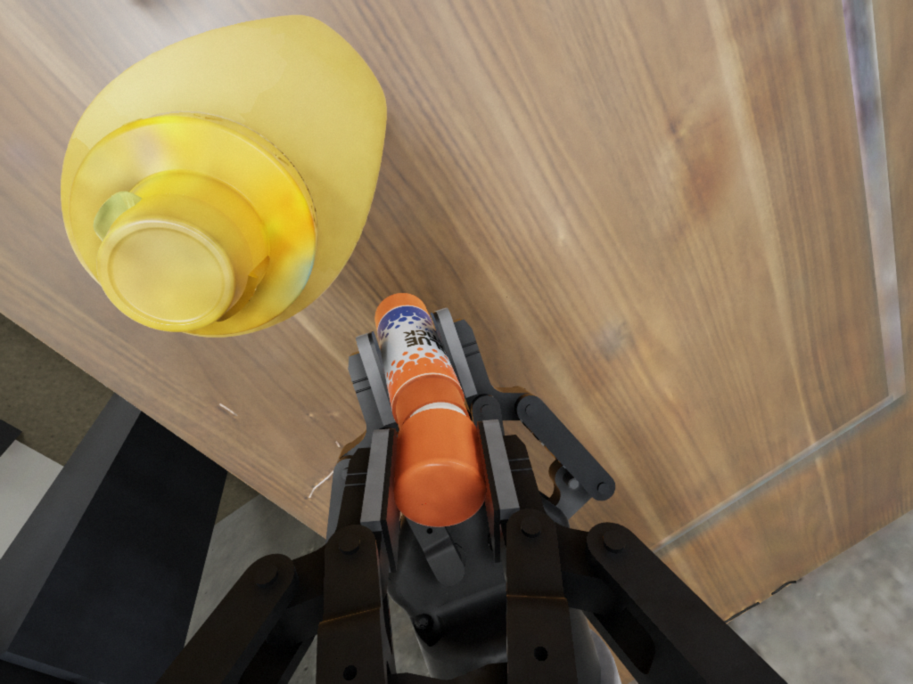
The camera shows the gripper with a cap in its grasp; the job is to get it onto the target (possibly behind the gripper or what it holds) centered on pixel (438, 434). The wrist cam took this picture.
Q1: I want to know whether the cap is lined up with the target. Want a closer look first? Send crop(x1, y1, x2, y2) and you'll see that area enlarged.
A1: crop(340, 370, 520, 550)
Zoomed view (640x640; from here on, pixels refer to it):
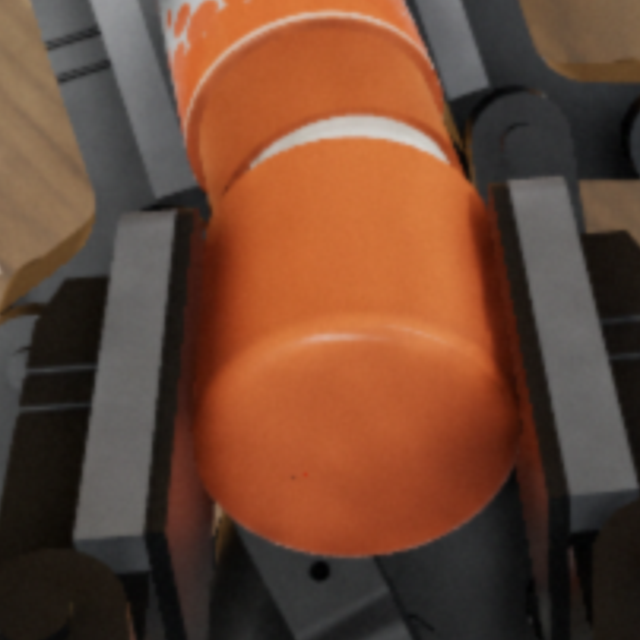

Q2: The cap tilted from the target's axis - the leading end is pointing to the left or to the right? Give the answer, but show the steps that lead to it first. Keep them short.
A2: Leading end at (350, 251)
20 mm back along its center line: (356, 409)
If it were straight, that would be at (398, 403)
The difference has a component of 42.4 px to the left
At about 11.98 px/mm, that's 42.4 / 11.98 = 3.5 mm
Its back end leans asin(3.5 / 20) = 10° that way, so its leading end points to the right
So: Right

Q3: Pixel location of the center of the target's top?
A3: (349, 228)

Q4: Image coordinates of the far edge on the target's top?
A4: (376, 311)

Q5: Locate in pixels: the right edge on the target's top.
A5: (461, 190)

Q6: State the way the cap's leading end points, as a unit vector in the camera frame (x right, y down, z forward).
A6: [-0.06, -0.48, 0.87]

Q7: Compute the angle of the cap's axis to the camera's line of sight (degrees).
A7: 41

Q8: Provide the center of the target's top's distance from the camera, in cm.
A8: 16.5 cm

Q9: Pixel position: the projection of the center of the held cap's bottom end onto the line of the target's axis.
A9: (358, 253)
